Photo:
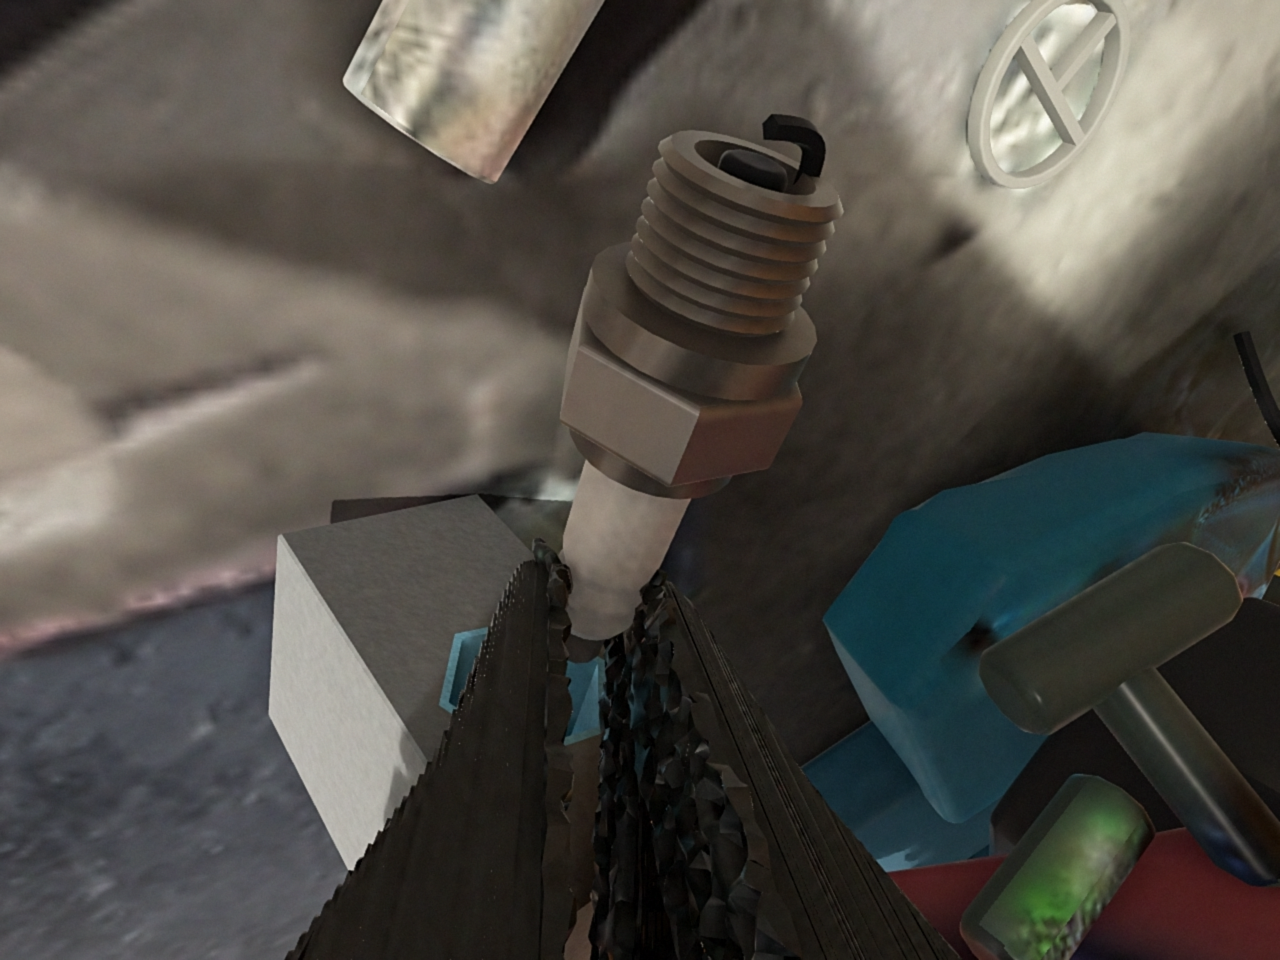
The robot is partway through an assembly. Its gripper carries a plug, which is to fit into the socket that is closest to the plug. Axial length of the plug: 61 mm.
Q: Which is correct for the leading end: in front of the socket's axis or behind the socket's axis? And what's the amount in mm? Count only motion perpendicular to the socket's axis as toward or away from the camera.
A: 15 mm in front
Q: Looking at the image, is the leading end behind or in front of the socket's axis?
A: in front
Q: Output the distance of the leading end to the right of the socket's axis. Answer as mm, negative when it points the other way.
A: 5
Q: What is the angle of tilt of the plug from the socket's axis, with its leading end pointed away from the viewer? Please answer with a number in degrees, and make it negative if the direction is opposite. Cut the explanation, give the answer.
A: 9
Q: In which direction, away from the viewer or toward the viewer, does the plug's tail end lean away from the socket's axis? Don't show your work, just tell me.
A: toward
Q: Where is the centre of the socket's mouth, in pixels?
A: (528, 681)
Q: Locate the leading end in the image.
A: (576, 645)
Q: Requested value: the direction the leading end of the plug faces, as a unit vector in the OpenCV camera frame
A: [-0.28, 0.73, 0.62]
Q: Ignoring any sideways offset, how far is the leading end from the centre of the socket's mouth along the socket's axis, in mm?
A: 24 mm
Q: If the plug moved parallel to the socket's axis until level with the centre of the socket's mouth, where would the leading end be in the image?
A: (533, 770)
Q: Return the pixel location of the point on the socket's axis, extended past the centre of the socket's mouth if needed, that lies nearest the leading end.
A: (564, 561)
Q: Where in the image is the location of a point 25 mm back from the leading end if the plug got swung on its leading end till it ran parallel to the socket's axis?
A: (635, 471)
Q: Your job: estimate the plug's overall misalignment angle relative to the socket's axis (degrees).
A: 9
